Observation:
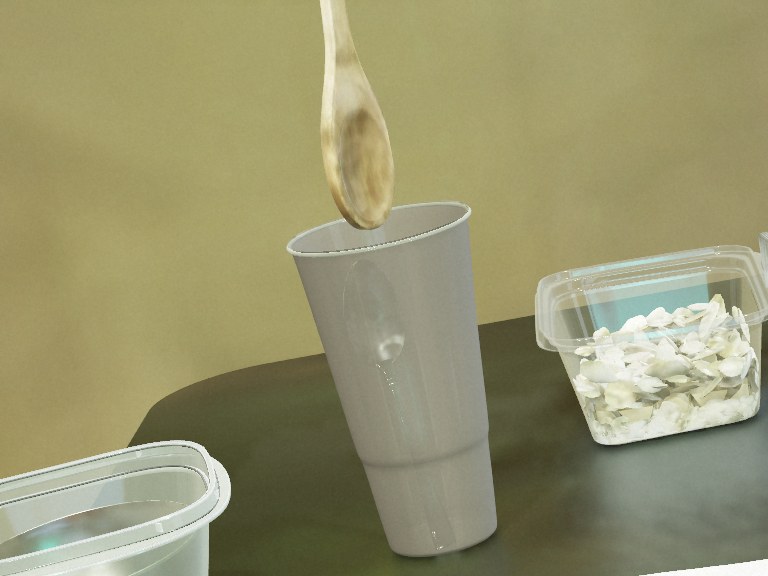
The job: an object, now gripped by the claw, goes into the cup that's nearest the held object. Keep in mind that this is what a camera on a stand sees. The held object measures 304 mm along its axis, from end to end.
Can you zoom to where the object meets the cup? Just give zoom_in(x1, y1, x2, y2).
zoom_in(190, 0, 540, 350)
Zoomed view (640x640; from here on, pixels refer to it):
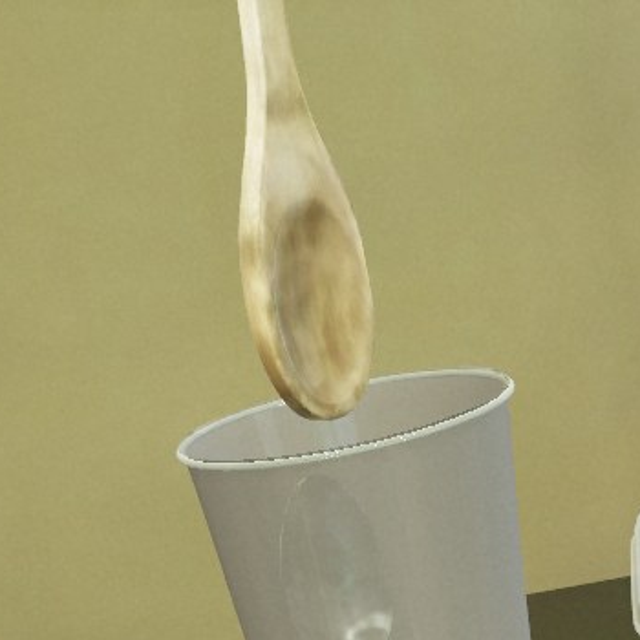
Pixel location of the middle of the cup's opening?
(343, 413)
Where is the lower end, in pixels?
(331, 418)
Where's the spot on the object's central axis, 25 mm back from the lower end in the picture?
(318, 331)
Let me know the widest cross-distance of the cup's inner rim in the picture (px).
330 px
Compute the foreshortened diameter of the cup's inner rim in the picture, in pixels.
62 px
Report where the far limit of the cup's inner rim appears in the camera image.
(337, 383)
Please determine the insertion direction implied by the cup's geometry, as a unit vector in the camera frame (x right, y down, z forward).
[0.20, 0.96, 0.21]
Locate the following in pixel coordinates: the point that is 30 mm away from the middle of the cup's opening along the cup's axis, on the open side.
(322, 311)
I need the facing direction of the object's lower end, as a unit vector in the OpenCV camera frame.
[0.14, 0.97, 0.19]
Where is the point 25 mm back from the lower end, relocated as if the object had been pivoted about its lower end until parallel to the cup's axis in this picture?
(313, 333)
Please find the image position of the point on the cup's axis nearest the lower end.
(343, 409)
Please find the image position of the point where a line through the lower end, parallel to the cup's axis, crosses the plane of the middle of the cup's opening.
(332, 422)
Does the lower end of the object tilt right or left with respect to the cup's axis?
left
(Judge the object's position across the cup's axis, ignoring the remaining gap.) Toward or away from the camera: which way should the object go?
Away from the camera
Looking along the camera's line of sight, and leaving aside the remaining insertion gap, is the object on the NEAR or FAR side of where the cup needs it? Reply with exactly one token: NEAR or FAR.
NEAR
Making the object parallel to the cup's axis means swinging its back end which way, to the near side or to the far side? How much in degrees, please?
near side, 1.3 degrees
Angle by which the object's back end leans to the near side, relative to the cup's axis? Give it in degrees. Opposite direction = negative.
-1.3
